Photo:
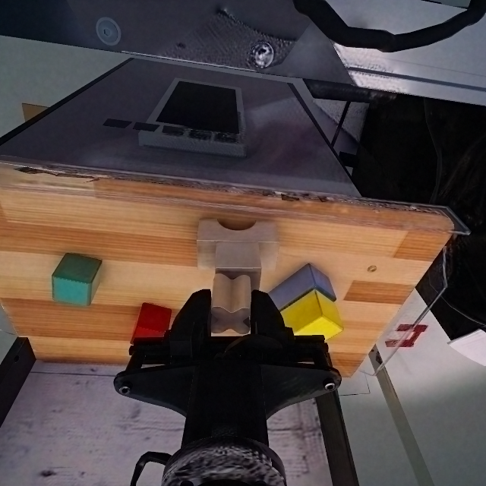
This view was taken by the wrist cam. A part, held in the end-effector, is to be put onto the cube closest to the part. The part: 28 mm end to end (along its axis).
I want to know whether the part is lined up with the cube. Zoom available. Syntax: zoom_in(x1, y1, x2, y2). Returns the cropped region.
zoom_in(180, 240, 280, 340)
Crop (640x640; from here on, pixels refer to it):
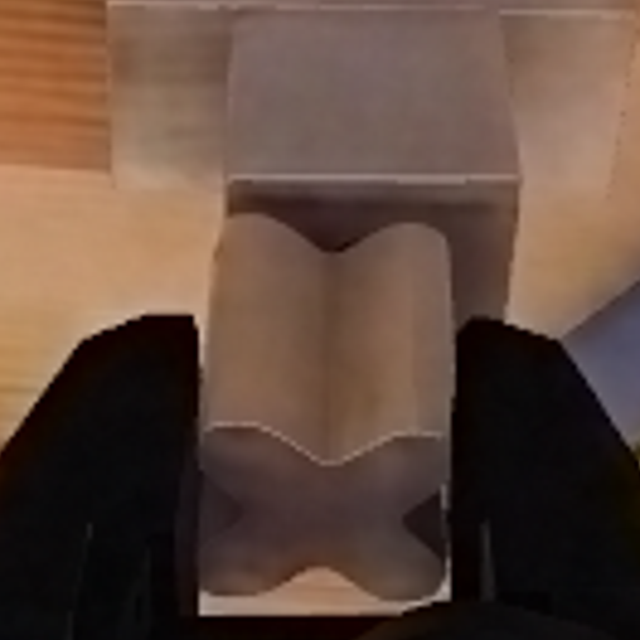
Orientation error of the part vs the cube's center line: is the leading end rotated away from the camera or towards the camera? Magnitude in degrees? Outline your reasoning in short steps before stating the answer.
If it were straight, the part would be seen about 47° from end-on
It's seen about 44° from end-on
Its rear end leans 47 - 44 = 3° towards the camera, so its leading end points away from the camera
Answer: away, 3°
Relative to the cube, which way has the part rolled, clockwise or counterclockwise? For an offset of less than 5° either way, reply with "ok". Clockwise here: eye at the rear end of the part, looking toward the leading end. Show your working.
Across its leading end, its midline runs from (211, 299) to (443, 308)
Matched to the cube, that would run from (211, 301) to (443, 306)
So it's rolled about 1° clockwise
Answer: ok
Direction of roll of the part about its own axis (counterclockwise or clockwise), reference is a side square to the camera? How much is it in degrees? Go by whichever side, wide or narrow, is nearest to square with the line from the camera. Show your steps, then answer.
Across its leading end, its midline runs from (211, 299) to (443, 308)
Square to the camera, that would run from (211, 302) to (443, 304)
So it's rolled about 2° clockwise
Answer: clockwise, 2°
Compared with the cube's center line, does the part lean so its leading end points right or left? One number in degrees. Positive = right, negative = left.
1
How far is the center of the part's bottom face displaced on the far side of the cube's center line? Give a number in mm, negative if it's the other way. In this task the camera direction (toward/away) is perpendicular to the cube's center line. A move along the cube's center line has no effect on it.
-0.4
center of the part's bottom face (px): (327, 303)
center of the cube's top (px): (369, 282)
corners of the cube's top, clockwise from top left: (222, 177), (526, 180), (502, 377), (224, 375)
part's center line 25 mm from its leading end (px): (325, 493)
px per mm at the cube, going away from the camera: 6.7
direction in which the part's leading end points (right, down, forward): [-0.02, -0.59, 0.81]
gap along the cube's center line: 3.3 mm
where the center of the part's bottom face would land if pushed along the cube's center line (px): (327, 280)
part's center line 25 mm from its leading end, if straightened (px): (329, 500)
